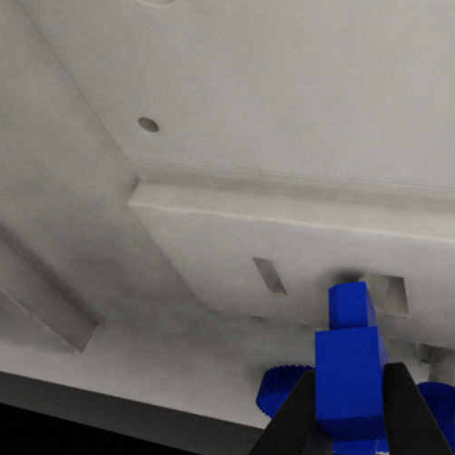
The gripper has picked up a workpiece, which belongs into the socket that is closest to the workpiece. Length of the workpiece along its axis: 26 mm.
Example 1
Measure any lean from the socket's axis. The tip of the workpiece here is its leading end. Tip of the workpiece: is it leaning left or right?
Left.

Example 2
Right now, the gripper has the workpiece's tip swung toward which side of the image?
Left

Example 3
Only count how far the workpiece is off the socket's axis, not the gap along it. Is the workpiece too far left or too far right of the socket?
left

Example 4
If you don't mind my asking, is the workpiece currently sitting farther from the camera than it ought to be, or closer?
closer

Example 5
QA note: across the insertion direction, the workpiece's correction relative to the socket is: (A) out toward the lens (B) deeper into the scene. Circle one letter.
B

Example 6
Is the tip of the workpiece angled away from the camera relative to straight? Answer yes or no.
no
